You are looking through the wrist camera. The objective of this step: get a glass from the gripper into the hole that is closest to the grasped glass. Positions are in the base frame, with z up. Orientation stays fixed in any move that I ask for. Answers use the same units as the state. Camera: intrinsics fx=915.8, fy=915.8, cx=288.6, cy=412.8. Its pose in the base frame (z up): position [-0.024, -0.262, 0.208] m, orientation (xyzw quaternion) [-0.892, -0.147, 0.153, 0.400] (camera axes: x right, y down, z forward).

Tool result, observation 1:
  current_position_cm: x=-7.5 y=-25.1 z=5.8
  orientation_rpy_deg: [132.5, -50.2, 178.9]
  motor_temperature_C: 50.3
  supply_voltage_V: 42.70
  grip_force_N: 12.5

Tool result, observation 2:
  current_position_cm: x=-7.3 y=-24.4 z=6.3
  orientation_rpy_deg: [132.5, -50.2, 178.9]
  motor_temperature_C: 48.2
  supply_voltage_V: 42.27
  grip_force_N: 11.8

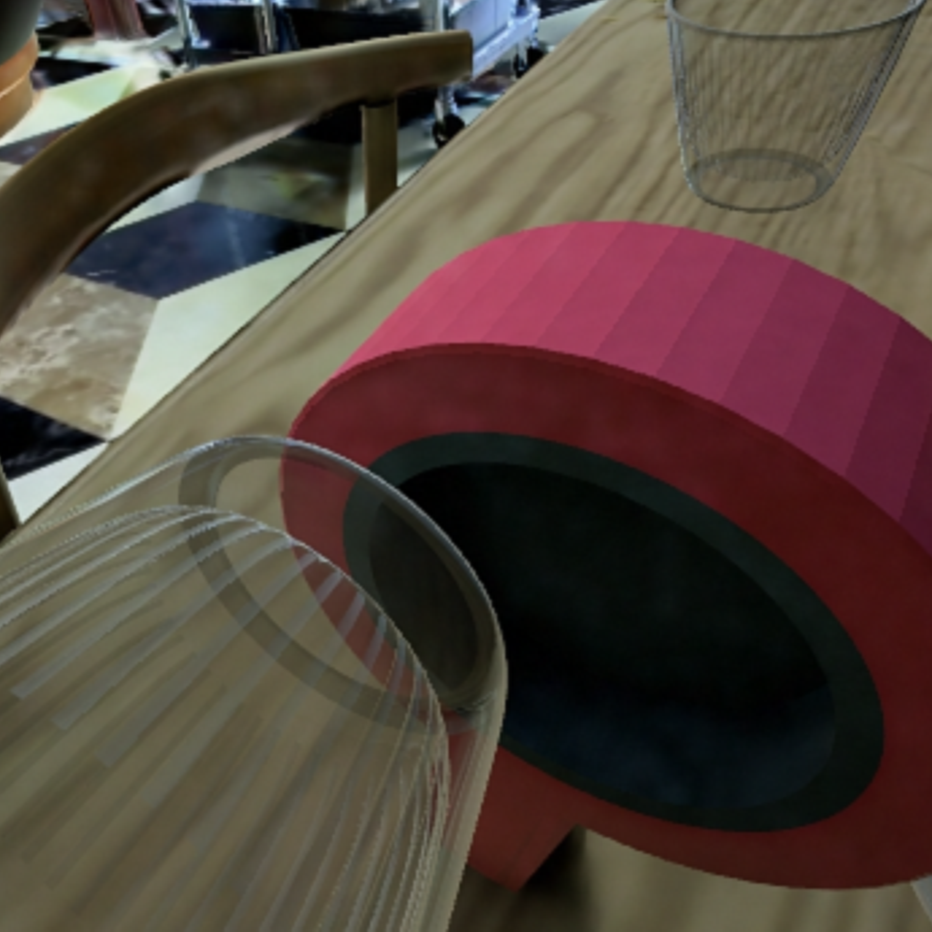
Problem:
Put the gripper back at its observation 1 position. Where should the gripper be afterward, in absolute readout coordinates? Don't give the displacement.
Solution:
x=-7.5 y=-25.1 z=5.8
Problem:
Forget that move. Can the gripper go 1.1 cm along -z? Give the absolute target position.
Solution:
x=-7.3 y=-24.4 z=5.2
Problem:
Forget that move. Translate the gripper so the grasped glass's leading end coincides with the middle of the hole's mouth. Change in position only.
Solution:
x=3.3 y=0.3 z=-0.7
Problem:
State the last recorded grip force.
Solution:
11.8 N
